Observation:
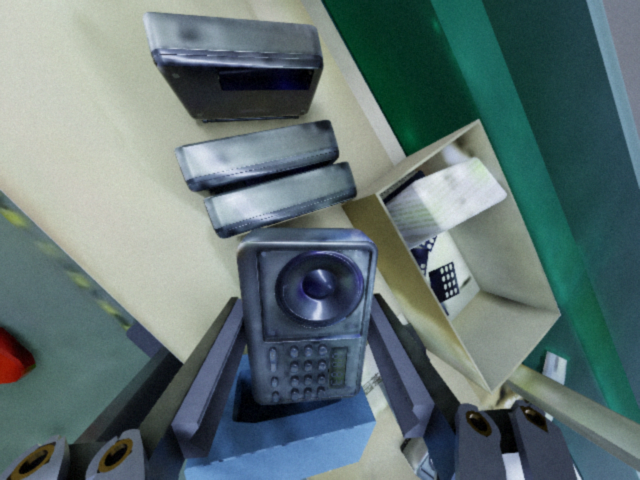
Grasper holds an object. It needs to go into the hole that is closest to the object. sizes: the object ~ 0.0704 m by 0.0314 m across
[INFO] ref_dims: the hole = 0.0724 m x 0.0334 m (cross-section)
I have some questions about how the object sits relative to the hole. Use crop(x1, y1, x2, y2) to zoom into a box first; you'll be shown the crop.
crop(130, 140, 470, 480)
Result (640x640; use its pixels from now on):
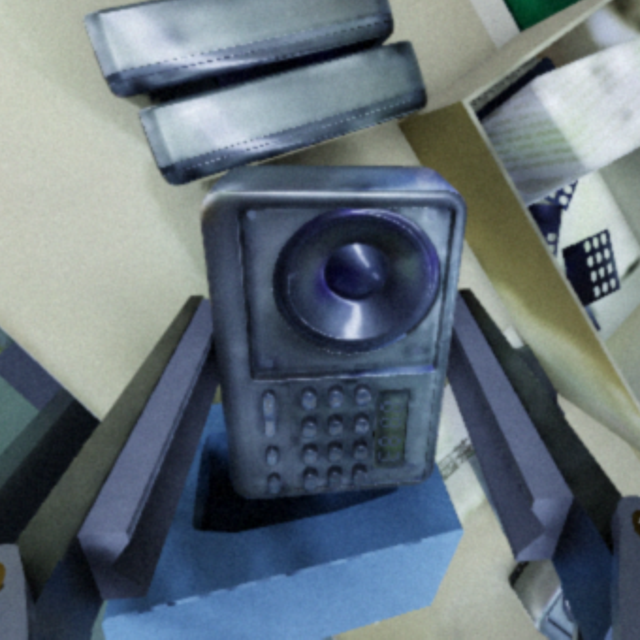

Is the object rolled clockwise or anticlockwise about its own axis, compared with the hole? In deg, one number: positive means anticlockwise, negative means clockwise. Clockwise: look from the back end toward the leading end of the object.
-9

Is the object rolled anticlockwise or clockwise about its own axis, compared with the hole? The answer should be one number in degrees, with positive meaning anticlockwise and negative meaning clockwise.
-9

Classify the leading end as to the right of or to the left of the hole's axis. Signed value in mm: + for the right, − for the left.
12

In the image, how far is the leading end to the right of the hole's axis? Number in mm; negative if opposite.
12

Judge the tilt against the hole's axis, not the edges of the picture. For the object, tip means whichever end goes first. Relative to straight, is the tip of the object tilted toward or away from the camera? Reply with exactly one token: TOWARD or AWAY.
TOWARD

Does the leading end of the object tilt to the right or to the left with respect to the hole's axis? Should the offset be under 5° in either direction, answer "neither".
right

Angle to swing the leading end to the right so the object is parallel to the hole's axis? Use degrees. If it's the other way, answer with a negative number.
-7

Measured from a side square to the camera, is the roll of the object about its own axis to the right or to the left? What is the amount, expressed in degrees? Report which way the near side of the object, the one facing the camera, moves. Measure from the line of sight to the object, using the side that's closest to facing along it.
2° right

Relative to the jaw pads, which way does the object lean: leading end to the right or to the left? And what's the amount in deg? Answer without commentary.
0°
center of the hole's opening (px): [300, 464]
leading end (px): [333, 454]
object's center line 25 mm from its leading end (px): [334, 404]
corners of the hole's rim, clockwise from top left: [204, 434], [377, 410], [403, 497], [187, 543]
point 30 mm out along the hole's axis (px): [307, 410]
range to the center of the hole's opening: 17.2 cm
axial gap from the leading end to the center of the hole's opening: 6 mm
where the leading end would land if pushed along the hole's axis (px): [331, 464]
